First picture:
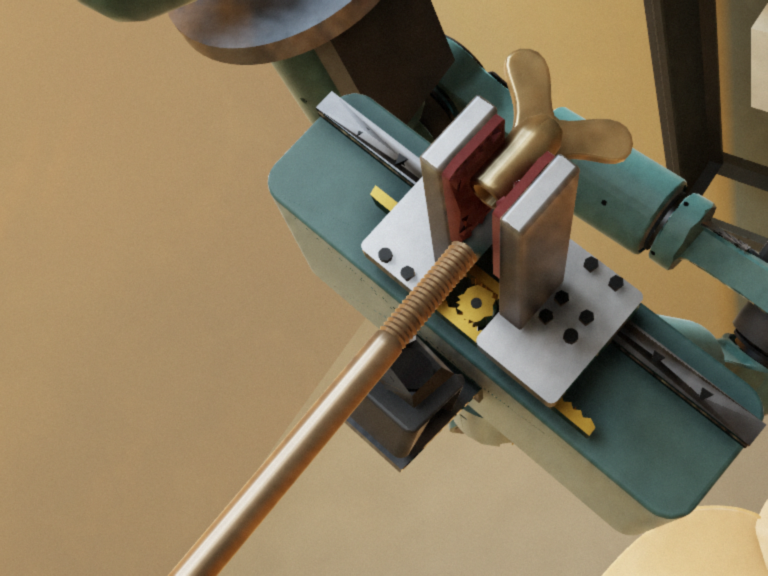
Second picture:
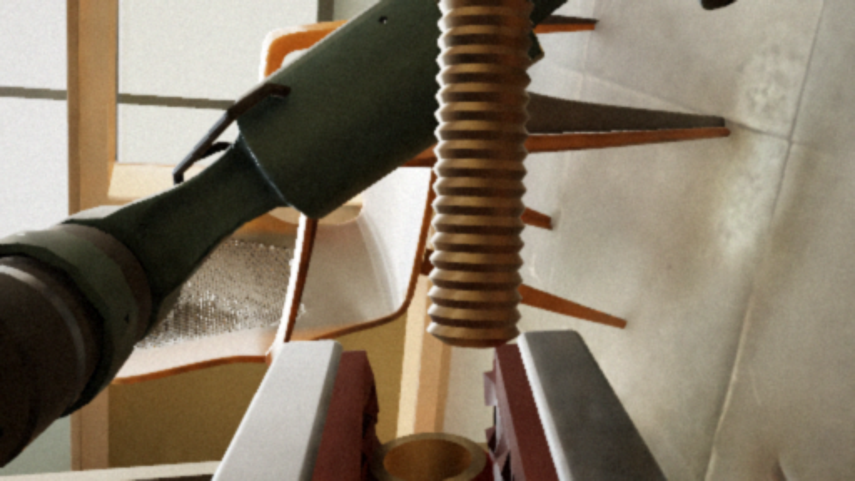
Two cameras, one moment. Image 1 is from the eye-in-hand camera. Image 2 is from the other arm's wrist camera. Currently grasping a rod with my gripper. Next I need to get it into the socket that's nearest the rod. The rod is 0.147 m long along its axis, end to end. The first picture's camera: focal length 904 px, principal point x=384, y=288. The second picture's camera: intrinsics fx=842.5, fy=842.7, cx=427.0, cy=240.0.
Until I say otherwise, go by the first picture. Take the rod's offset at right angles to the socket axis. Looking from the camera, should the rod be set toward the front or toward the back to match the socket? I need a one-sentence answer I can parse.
It should be set toward the front.
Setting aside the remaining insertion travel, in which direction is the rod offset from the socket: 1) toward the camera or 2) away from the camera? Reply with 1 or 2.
2
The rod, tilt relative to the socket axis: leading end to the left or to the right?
Left
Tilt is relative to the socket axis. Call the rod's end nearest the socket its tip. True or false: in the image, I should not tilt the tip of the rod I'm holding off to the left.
True
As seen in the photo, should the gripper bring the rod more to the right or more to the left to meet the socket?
It should bring it more to the left.
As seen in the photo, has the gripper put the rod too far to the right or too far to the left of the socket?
It has put it too far to the right.
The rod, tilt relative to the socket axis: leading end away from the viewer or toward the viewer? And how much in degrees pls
Away, 12°
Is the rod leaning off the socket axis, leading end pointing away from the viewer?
Yes
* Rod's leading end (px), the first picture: x=466, y=249
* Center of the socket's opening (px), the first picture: x=486, y=196
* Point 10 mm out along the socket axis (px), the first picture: x=454, y=231
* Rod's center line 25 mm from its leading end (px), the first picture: x=392, y=337
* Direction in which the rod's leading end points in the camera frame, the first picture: [0.61, -0.70, 0.36]
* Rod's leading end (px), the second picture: x=473, y=343
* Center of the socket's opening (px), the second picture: x=427, y=459
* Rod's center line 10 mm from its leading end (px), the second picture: x=478, y=194
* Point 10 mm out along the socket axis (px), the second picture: x=421, y=332
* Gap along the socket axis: 10.4 mm
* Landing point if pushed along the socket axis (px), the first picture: x=499, y=213
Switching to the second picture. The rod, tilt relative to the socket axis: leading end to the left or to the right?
Left
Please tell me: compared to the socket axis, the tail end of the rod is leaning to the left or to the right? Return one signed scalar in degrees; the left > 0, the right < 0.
-4
